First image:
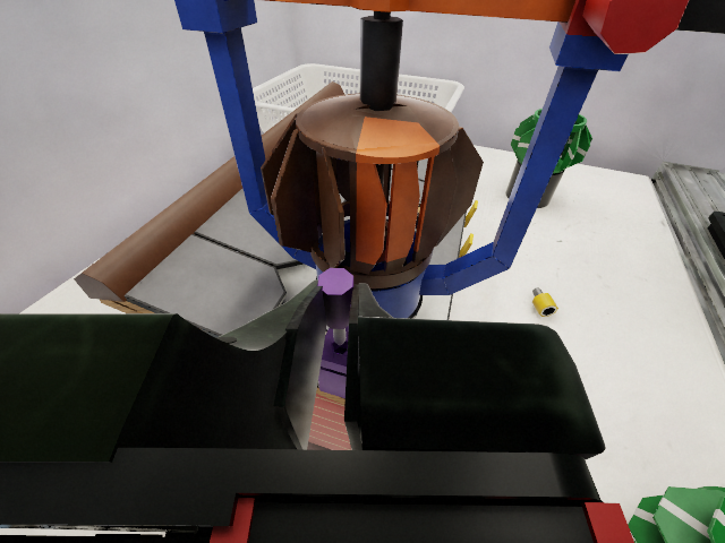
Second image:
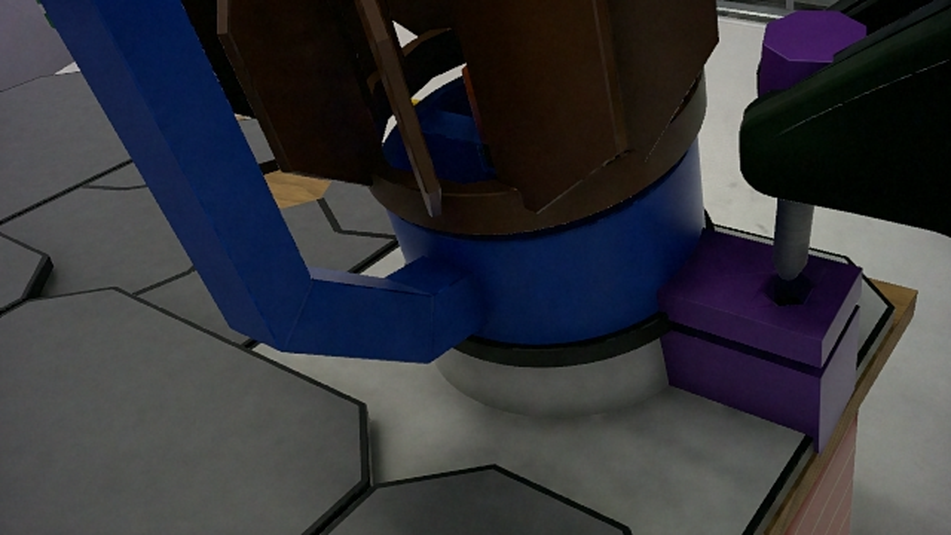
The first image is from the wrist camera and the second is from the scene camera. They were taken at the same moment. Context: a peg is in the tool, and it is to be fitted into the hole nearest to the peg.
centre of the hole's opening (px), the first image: (340,346)
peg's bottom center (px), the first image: (340,342)
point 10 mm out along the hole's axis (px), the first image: (340,334)
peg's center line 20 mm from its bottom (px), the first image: (338,320)
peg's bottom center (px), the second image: (787,275)
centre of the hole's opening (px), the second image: (788,287)
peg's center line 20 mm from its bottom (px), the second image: (797,189)
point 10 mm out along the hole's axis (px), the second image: (787,247)
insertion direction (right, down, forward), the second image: [0.22, 0.73, 0.65]
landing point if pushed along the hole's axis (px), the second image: (787,288)
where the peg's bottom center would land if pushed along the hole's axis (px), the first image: (340,346)
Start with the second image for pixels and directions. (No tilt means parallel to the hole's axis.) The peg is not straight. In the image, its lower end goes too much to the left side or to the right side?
left
